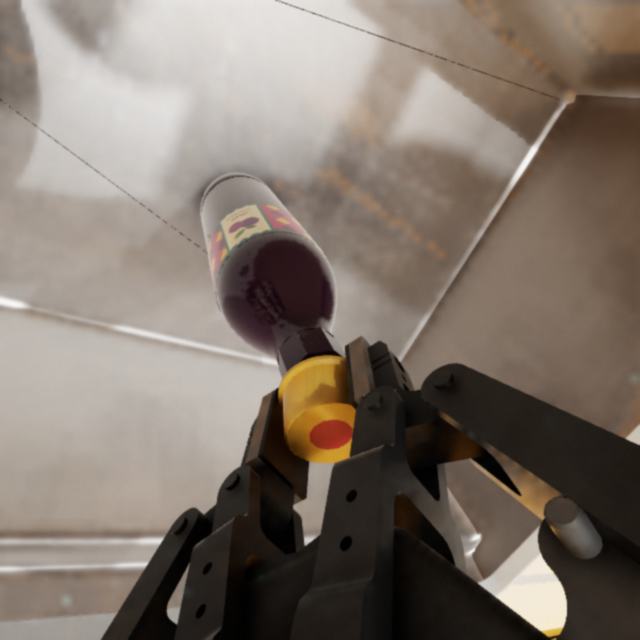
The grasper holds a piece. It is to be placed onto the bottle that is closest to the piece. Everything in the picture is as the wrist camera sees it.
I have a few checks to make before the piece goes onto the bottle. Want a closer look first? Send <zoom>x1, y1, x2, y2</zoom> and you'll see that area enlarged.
<zoom>240, 310, 390, 460</zoom>
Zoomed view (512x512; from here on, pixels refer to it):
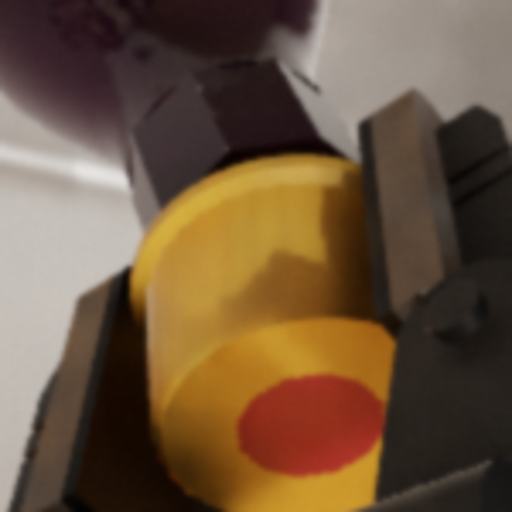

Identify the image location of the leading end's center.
[287, 278]

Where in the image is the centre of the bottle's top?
[271, 233]

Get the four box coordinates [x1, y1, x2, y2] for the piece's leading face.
[131, 155, 441, 387]

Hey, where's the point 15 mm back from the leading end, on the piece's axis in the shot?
[305, 386]

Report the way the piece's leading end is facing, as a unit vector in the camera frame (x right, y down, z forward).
[-0.10, -0.55, 0.83]

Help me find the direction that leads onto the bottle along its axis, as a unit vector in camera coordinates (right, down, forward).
[-0.30, -0.50, 0.81]

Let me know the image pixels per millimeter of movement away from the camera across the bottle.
6.7

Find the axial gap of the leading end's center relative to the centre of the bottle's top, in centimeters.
0.7 cm

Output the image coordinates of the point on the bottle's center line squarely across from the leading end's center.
[291, 275]

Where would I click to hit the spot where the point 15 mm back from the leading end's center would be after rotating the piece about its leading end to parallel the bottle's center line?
[335, 378]

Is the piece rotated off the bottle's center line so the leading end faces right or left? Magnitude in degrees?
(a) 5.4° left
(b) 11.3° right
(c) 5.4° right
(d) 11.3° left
b

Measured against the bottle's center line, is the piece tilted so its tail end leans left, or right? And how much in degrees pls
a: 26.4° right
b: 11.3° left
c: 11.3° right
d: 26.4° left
b

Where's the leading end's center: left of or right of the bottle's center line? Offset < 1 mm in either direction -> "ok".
ok

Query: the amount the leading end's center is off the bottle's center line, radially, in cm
0.0 cm
